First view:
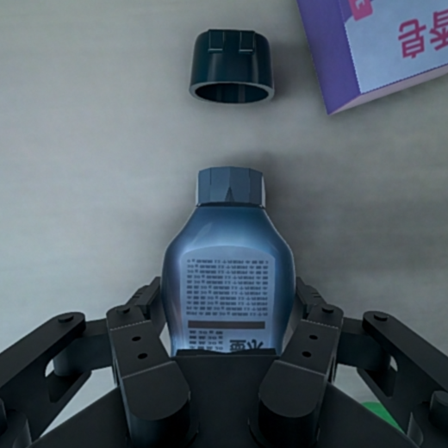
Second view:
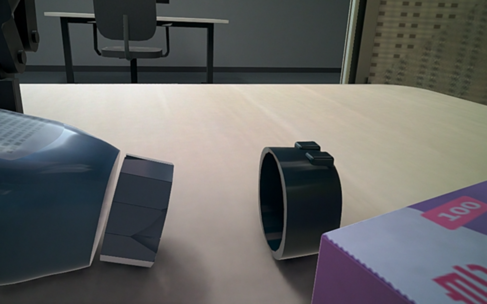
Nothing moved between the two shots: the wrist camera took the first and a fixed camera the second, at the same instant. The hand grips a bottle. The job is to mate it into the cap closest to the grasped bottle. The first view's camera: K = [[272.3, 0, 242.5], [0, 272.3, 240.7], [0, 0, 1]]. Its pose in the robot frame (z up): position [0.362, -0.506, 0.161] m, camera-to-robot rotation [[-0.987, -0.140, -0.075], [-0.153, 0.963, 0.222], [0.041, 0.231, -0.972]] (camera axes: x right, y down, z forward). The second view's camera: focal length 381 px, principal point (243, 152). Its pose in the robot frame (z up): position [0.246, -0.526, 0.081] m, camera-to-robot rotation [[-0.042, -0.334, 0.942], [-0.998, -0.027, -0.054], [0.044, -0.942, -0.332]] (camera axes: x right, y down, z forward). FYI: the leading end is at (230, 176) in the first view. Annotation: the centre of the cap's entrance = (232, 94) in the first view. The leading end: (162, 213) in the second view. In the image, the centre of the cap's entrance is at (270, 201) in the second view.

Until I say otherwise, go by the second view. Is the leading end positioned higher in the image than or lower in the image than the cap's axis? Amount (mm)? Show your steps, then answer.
Leading end at (162, 213), cap at (270, 201)
Gap along the axis ≈ 37.4 mm
Pushed straight in, it lands at (269, 207)
Its miss has a component of 6.2 px down in the image
Scale that way ≈ 2.85 px/mm
Offset = 6.2 / 2.85 = 2.2 mm
Final answer: lower, 2.2 mm

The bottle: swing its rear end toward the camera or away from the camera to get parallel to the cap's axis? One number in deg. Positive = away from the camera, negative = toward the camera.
7

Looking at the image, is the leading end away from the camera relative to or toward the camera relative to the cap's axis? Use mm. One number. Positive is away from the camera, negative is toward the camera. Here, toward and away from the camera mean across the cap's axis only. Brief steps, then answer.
The second view: leading end at (162, 213), cap at (270, 201)
The first view: leading end at (230, 176), cap at (232, 94)
Let g be the gap along the axis, d the offset away from the second view's camera, and s the offset downward in the second view
s ≈ 2.2 mm
In the second view it looks 36.7 mm out along the axis: 0.97 g + 0.24 d = 36.7
In the first view it looks -0.2 mm across the axis (right is positive): -0.88 d + 0.47 s = -0.2
Solving: g = 37.5 mm, d = 1.4 mm
Final answer: 1.4

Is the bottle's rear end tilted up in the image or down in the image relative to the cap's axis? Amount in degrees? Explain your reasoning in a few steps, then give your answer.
Leading end at (162, 213)
30 mm back along its center line: (68, 196)
If it were straight, that would be at (67, 218)
The difference has a component of 22.5 px up in the image
At about 3.14 px/mm, that's 22.5 / 3.14 = 7.2 mm
Its rear end leans asin(7.2 / 30) = 14° that way, so its leading end points down in the image
Final answer: up, 14°
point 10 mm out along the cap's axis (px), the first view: (231, 117)
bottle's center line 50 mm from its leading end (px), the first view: (228, 273)
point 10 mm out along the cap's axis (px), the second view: (242, 202)
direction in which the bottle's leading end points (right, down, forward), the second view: [0.94, 0.22, 0.25]
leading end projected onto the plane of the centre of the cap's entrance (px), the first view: (231, 95)
